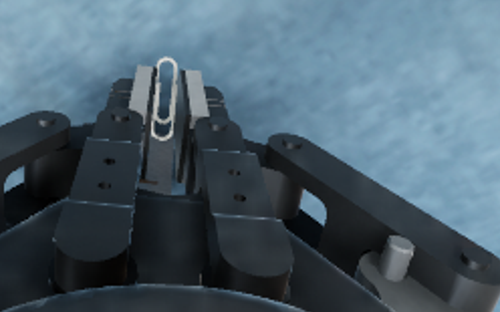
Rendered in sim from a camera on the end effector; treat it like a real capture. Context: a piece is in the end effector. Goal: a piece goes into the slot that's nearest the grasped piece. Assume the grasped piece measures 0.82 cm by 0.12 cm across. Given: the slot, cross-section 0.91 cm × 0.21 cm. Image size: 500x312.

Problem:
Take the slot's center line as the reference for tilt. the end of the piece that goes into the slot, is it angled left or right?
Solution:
right

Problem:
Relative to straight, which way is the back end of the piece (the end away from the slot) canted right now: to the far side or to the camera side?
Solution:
Far side

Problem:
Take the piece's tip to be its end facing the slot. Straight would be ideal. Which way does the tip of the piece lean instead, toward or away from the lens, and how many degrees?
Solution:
Toward the lens, 19°

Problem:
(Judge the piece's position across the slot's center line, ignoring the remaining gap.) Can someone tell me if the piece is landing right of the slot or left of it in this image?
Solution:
It's landing right of it.

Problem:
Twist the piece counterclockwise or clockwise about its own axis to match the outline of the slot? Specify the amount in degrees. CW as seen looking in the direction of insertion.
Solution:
Hard to tell from this view: somewhere between 16° clockwise and 20° counterclockwise. A closer look or another angle would help.

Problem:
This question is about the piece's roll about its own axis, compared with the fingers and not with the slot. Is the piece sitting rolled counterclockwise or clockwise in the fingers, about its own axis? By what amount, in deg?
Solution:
Hard to tell from this view: somewhere between 8° clockwise and 27° counterclockwise. A closer look or another angle would help.
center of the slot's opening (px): (145,181)
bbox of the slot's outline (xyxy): [133, 178, 158, 185]
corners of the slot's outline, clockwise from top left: (133,178), (158,181), (158,185), (133,181)
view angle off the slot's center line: 54°
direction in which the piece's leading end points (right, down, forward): [-0.09, 0.98, 0.19]
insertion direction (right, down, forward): [-0.14, 0.86, 0.50]
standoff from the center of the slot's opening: 18.2 mm
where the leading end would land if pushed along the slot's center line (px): (153,182)
